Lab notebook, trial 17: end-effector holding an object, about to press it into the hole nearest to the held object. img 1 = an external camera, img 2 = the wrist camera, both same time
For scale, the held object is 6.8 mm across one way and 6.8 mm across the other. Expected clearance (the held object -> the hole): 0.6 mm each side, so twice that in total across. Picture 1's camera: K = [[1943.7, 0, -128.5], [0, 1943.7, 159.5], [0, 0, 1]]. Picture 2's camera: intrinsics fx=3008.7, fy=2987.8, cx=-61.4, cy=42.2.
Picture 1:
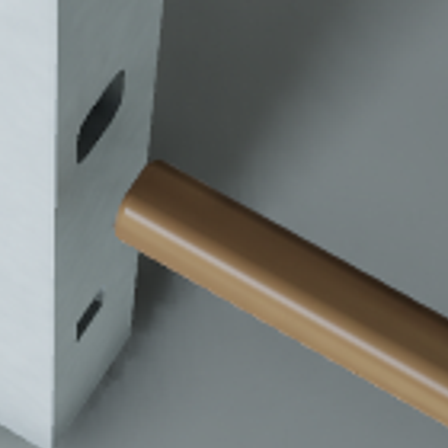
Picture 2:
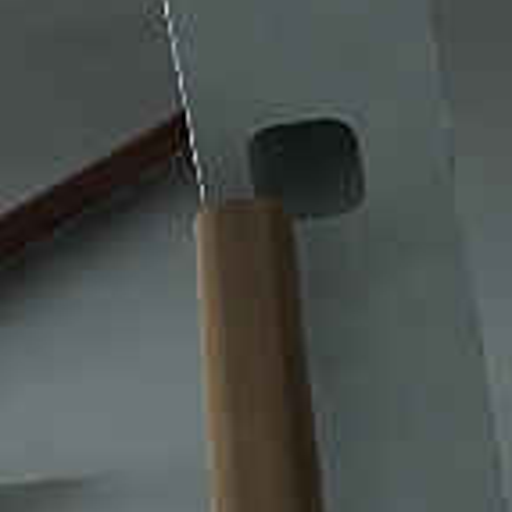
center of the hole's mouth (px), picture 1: (100, 117)
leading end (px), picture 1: (131, 194)
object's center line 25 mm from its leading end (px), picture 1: (392, 341)
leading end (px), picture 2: (245, 233)
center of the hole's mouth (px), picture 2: (306, 170)
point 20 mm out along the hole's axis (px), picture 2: (316, 313)
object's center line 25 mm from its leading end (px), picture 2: (264, 449)
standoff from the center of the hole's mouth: 6 mm
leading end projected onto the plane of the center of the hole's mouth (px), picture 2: (244, 193)
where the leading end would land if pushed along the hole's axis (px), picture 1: (72, 162)

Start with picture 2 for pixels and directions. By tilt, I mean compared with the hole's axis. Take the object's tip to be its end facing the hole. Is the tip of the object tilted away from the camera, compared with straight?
No

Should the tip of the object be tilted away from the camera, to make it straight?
Yes

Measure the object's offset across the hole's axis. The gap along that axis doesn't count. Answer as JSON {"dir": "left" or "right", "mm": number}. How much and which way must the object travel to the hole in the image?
{"dir": "right", "mm": 4}

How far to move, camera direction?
2 mm toward the camera.

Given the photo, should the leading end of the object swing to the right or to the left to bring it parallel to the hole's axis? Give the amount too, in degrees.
right, 2°

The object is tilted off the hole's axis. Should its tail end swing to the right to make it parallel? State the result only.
no
